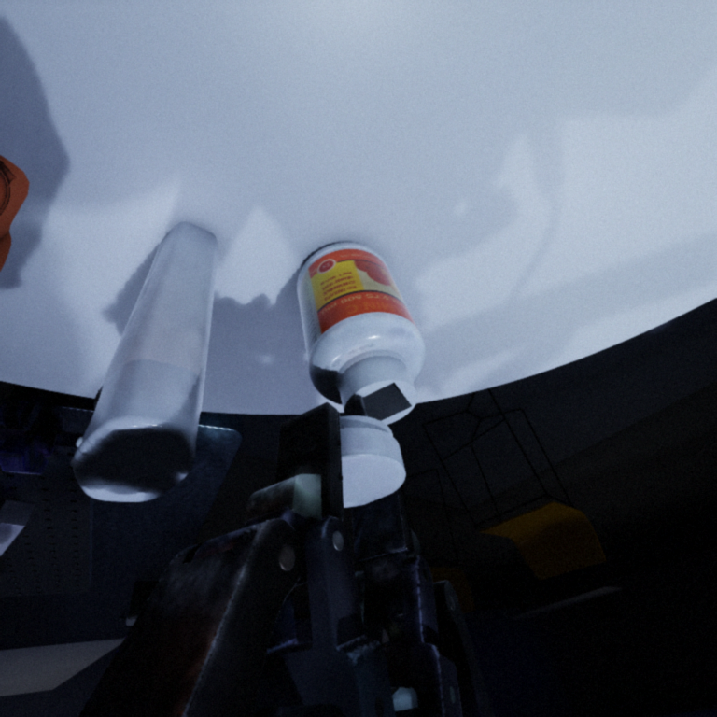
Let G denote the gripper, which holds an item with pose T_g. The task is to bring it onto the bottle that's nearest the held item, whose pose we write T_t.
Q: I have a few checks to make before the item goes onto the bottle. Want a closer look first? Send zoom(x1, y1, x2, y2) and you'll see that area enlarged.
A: zoom(210, 250, 470, 510)
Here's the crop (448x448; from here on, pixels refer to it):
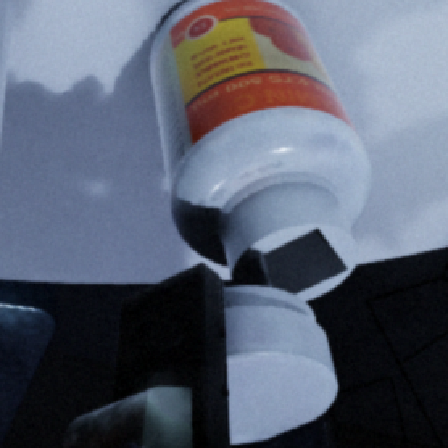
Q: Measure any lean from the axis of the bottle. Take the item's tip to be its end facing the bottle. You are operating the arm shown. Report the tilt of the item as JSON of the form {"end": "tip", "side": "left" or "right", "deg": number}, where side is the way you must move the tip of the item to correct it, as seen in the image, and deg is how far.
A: {"end": "tip", "side": "left", "deg": 4}
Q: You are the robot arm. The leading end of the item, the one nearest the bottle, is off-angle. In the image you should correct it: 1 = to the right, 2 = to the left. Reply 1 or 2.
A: 2
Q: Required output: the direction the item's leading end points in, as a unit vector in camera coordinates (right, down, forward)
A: [-0.13, -0.70, 0.71]
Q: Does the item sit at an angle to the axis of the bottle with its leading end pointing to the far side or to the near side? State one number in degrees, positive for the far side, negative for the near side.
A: 2
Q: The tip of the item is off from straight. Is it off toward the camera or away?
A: away
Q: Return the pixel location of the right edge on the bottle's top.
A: (359,251)
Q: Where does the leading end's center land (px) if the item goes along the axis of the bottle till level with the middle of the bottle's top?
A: (224,281)
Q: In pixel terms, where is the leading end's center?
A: (235,334)
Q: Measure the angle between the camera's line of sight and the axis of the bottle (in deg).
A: 56 degrees
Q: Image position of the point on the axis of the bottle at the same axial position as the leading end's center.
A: (312,319)
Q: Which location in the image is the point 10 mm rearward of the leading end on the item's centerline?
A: (240,375)
